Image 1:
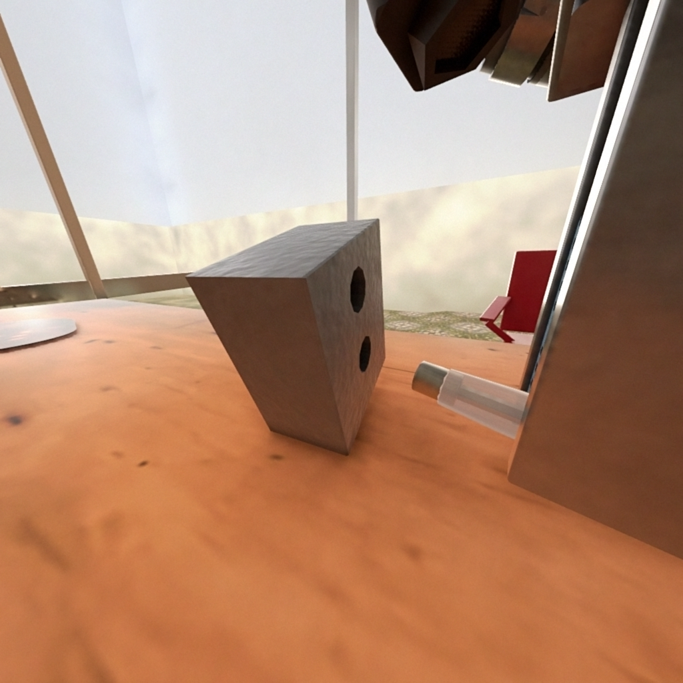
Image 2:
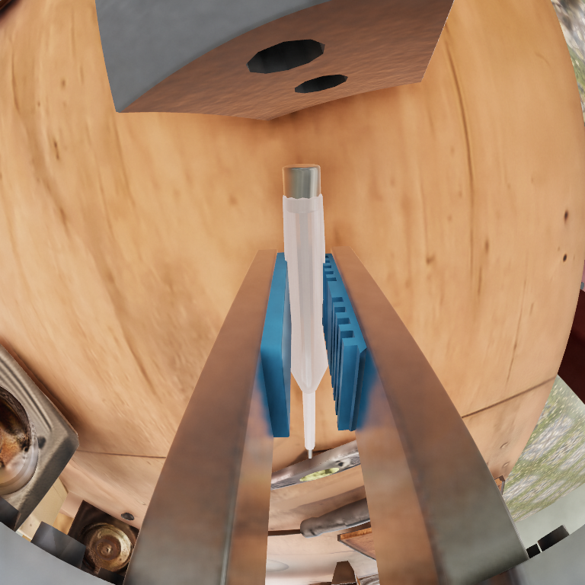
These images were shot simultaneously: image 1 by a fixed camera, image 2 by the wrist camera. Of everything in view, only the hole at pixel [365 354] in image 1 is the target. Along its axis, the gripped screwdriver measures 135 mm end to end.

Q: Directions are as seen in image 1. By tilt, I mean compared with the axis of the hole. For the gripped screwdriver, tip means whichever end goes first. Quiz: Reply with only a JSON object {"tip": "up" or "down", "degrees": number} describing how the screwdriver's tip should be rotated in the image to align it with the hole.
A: {"tip": "down", "degrees": 12.0}
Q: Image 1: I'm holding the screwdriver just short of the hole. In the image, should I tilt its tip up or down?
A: Down
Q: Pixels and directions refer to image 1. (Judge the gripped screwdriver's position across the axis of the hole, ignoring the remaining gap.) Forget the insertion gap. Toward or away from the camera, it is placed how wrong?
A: Too much toward the camera
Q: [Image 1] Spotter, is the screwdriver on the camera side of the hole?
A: Yes
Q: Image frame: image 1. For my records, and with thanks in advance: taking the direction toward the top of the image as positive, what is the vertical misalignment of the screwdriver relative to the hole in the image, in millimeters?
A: -4.0 mm
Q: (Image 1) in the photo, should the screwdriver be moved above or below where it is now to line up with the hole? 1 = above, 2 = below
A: 1
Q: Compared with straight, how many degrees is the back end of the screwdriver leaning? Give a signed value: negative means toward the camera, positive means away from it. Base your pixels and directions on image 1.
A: -8.5°
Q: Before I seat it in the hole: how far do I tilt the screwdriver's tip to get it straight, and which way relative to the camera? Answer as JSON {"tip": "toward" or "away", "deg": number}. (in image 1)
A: {"tip": "toward", "deg": 8.5}
